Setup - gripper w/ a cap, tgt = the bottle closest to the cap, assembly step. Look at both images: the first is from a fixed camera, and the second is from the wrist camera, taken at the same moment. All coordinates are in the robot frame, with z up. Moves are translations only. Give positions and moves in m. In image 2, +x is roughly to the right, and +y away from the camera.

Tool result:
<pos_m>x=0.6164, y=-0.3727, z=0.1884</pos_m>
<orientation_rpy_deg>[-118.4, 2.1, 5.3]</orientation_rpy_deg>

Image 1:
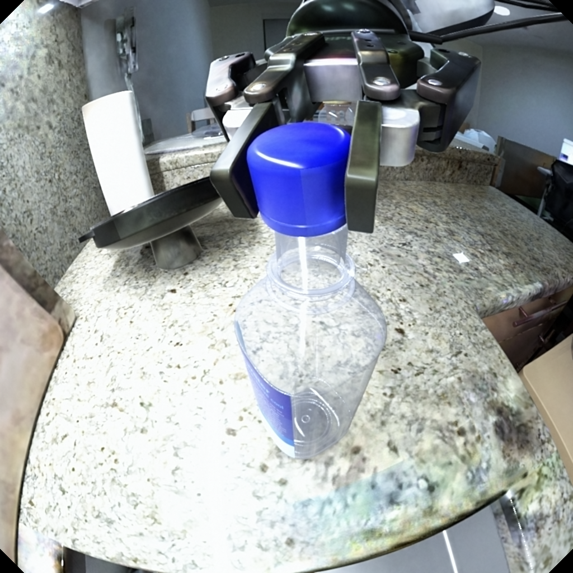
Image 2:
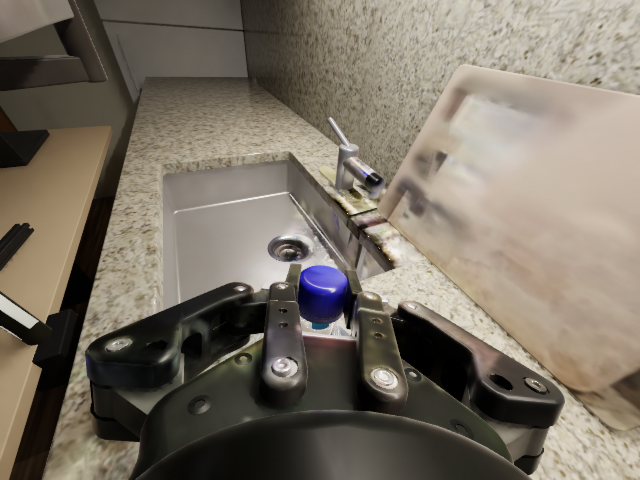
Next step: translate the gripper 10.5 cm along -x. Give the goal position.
x=0.5114, y=-0.3727, z=0.1884
